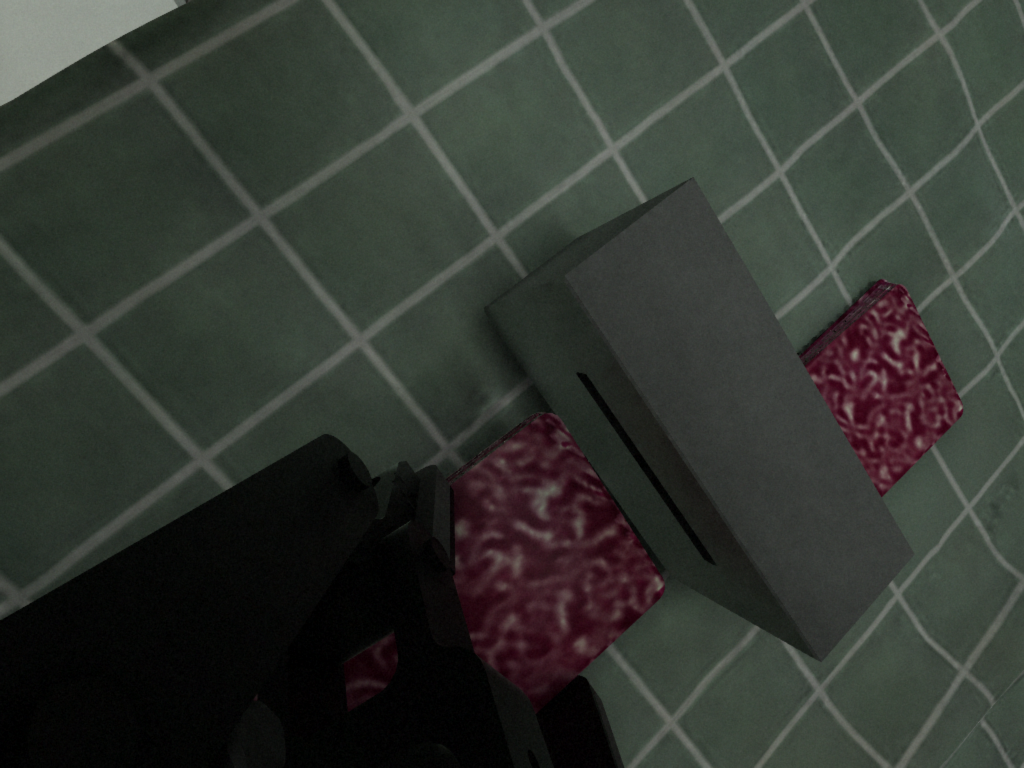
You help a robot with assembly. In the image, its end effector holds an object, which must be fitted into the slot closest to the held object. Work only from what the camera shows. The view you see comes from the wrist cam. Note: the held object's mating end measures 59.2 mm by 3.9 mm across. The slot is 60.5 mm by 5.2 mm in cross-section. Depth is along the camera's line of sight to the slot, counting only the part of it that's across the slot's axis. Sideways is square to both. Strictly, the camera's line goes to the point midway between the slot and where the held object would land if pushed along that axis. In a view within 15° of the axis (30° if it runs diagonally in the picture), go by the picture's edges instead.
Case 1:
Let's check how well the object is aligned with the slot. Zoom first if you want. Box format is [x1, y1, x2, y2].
[430, 290, 860, 720]
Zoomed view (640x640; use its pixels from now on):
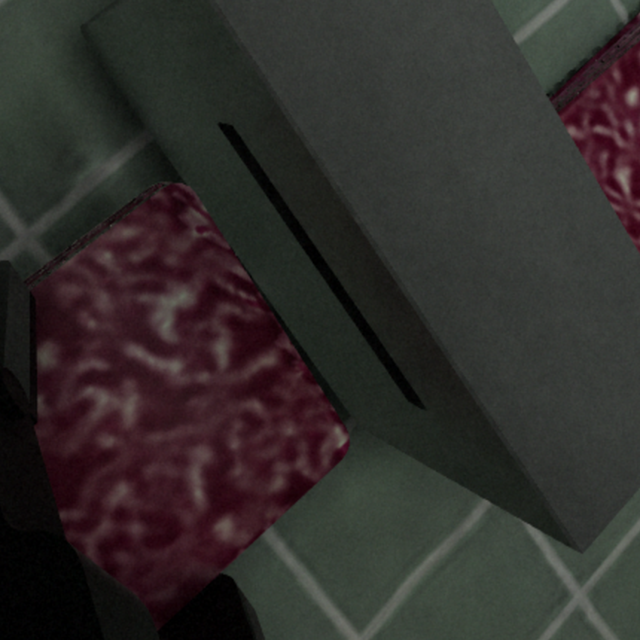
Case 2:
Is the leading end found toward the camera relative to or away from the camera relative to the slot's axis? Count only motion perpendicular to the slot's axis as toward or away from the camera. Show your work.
Leading end at (270, 313), slot at (325, 271)
Gap along the axis ≈ 10.1 mm
Pushed straight in, it lands at (314, 273)
Its miss has a component of 9.9 px away from the camera
Scale that way ≈ 1.89 px/mm
Offset = 9.9 / 1.89 = 5.2 mm
Answer: Away
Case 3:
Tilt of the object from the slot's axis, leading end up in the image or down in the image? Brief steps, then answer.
Leading end at (270, 313)
30 mm back along its center line: (128, 431)
If it were straight, that would be at (134, 439)
The difference has a component of 9.3 px up in the image
At about 6.6 px/mm, that's 9.3 / 6.6 = 1.4 mm
Its tail end leans asin(1.4 / 30) = 3° that way, so its leading end points down in the image
Answer: Down
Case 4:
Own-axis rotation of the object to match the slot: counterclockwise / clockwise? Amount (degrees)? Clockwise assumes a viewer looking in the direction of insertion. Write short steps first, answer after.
Across its leading end, its midline runs from (187, 179) to (347, 435)
Matched to the slot, that would run from (184, 178) to (351, 438)
So it's rolled about 3° clockwise
Answer: Counterclockwise, 3°
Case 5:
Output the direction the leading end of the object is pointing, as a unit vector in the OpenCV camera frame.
[0.79, -0.57, 0.24]
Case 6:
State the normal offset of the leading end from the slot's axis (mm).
5.3 mm
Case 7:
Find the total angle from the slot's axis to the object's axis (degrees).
3°
